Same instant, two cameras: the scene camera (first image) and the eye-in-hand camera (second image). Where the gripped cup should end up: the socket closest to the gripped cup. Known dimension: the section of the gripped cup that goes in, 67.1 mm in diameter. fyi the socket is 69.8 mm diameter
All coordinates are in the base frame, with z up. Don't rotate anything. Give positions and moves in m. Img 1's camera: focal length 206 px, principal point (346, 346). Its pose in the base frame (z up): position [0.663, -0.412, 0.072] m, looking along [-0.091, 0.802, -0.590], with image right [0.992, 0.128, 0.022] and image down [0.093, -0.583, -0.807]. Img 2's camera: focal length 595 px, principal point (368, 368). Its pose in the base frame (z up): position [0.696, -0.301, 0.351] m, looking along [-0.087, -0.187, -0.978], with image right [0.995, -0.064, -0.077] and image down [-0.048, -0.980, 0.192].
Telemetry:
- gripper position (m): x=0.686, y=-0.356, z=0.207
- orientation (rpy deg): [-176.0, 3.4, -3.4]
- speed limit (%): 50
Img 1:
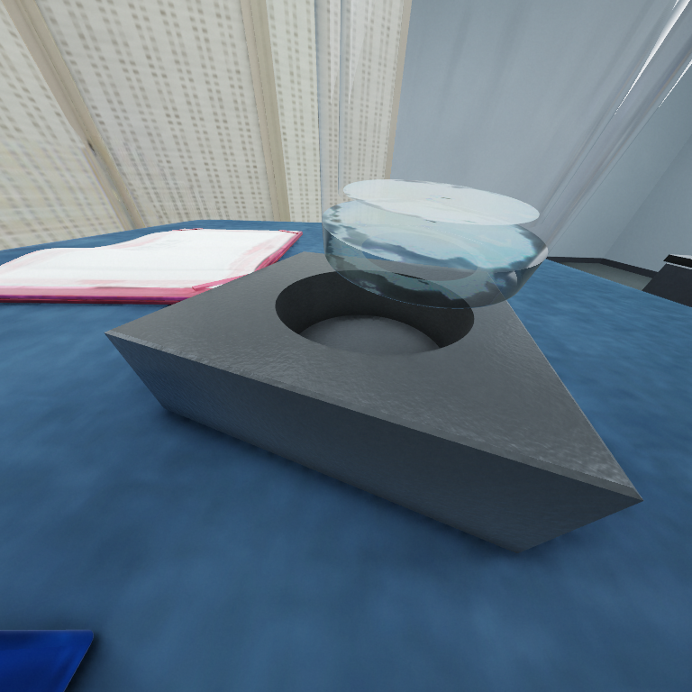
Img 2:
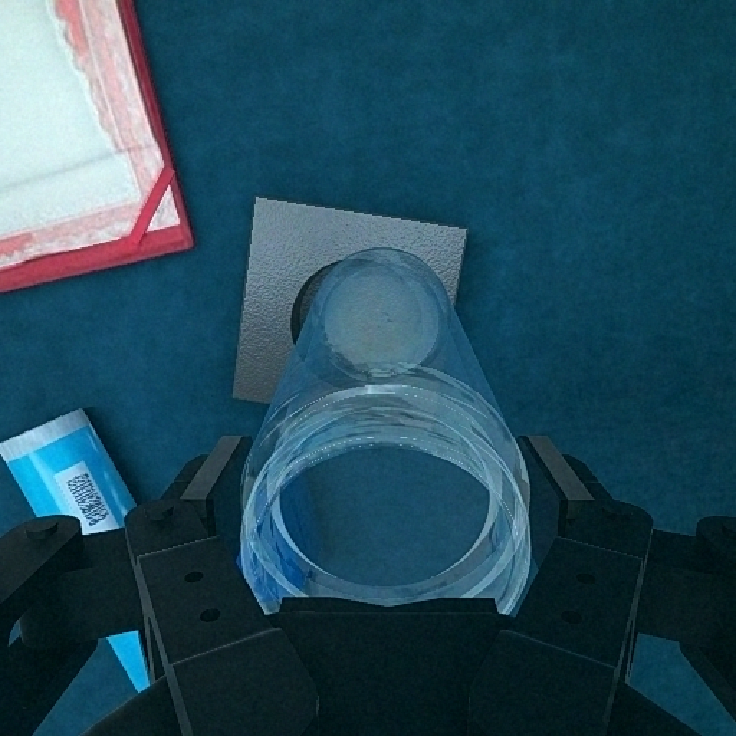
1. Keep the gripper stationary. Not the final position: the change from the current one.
x=0.000, y=0.000, z=0.000
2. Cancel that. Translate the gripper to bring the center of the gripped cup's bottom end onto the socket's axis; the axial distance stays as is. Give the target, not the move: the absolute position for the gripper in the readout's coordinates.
x=0.671, y=-0.363, z=0.207
